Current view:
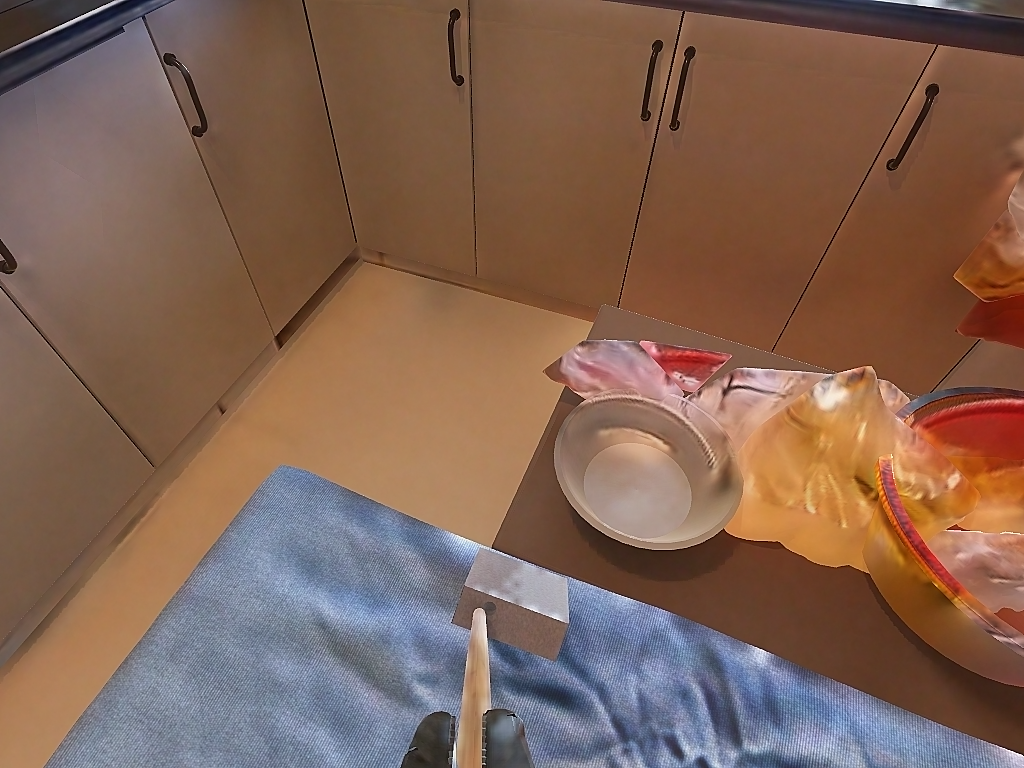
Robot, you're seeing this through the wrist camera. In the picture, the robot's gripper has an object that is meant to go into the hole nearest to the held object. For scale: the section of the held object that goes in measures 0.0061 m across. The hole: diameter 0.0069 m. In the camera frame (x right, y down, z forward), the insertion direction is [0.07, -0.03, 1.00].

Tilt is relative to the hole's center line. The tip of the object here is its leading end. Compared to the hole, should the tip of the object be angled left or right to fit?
Right.
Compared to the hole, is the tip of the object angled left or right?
Left.
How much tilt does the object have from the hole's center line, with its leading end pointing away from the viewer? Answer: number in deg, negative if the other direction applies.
16
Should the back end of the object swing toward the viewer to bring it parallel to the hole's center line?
No
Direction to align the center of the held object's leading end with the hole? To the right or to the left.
Right
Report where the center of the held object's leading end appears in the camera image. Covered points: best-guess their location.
(479, 614)
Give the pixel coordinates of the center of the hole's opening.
(489, 608)
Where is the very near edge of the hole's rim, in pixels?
(491, 601)
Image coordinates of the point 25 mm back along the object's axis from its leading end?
(479, 622)
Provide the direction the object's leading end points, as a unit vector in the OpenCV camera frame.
[-0.05, 0.22, 0.98]
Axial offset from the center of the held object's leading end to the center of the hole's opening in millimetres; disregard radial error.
7 mm
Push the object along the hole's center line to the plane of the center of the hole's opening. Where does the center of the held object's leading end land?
(481, 608)
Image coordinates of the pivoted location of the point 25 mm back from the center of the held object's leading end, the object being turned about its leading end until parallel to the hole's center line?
(471, 637)
